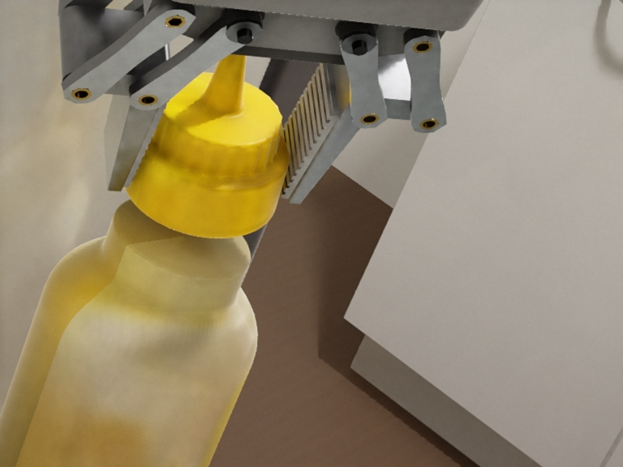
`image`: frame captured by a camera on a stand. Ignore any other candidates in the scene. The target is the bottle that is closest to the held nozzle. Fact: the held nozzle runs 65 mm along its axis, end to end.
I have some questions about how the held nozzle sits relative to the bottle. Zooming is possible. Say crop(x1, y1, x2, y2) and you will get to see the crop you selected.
crop(40, 0, 360, 320)
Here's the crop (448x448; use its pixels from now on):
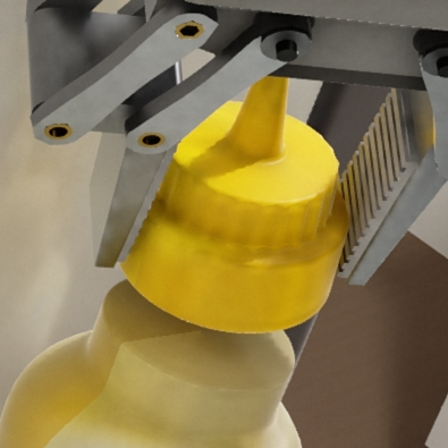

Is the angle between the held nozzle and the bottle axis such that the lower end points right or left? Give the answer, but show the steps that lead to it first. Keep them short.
Lower end at [223, 263]
50 mm back along its center line: [267, 94]
If it were straight, that would be at [291, 89]
The difference has a component of 20.5 px left
At about 4.31 px/mm, that's 20.5 / 4.31 = 4.8 mm
Its tail end leans asin(4.8 / 50) = 6° that way, so its lower end points right
Final answer: right

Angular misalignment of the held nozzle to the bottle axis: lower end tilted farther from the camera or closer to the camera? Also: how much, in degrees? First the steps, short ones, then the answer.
If it were straight, the held nozzle would be seen about 61° from end-on
It's seen about 54° from end-on
Its tail end leans 61 - 54 = 7° closer to the camera, so its lower end points farther from the camera
Final answer: farther, 7°

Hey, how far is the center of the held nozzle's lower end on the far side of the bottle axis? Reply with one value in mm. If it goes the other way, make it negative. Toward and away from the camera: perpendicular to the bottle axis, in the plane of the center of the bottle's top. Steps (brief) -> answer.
Lower end at [223, 263], bottle at [200, 330]
Gap along the axis ≈ 17.6 mm
Pushed straight on, it lands at [200, 321]
Its miss has a component of 8.1 px farther from the camera
Scale that way ≈ 2.06 px/mm
Offset = 8.1 / 2.06 = 3.9 mm
Final answer: 3.9
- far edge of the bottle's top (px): [218, 283]
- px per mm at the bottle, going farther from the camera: 2.1
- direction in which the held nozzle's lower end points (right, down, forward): [-0.24, 0.77, 0.60]
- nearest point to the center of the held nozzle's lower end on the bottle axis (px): [223, 272]
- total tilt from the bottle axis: 9°
